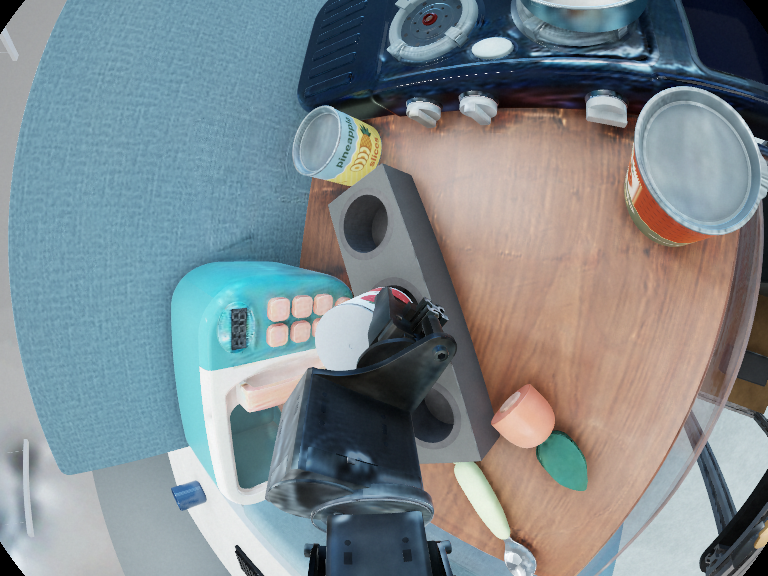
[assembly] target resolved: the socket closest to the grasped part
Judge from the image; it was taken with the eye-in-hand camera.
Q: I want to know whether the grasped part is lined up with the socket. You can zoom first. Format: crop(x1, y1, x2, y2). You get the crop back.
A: crop(300, 200, 500, 400)
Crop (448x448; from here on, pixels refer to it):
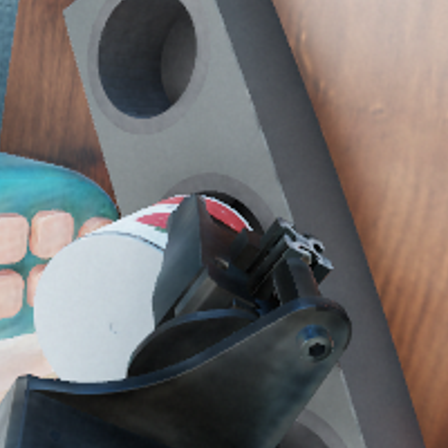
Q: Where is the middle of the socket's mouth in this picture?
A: (210, 261)
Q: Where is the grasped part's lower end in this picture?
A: (194, 264)
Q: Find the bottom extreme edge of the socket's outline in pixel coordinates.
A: (225, 331)
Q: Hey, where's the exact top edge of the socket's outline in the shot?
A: (196, 192)
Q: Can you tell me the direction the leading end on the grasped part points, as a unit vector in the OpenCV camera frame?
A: [0.32, -0.16, 0.94]
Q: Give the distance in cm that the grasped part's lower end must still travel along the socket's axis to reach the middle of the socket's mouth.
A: 1.1 cm
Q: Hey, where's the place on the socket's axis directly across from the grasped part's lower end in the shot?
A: (189, 266)
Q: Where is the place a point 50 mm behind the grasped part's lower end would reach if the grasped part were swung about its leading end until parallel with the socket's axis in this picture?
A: (75, 288)
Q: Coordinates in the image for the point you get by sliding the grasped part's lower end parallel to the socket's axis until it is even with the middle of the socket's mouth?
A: (215, 260)
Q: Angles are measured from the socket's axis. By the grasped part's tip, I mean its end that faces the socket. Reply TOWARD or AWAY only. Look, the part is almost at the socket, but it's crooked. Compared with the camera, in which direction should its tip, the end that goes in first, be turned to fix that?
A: TOWARD
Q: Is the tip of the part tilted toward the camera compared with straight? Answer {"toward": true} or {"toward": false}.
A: {"toward": false}
